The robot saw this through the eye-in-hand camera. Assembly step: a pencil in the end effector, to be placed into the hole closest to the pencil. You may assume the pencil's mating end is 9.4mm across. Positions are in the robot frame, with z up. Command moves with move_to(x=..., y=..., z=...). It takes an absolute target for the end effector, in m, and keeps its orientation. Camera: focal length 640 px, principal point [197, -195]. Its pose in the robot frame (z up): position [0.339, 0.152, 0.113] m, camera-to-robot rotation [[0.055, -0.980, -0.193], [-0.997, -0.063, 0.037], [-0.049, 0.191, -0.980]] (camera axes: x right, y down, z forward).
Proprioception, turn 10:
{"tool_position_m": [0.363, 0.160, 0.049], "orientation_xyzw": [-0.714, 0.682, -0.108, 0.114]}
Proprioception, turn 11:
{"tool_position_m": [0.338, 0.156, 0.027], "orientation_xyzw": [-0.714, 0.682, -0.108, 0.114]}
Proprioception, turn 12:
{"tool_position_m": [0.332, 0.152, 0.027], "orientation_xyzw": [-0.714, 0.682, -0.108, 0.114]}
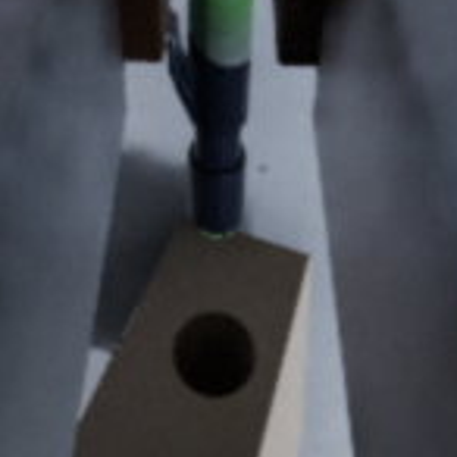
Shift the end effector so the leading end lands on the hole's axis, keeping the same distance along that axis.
move_to(x=0.332, y=0.152, z=0.033)
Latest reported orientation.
[-0.714, 0.682, -0.108, 0.114]
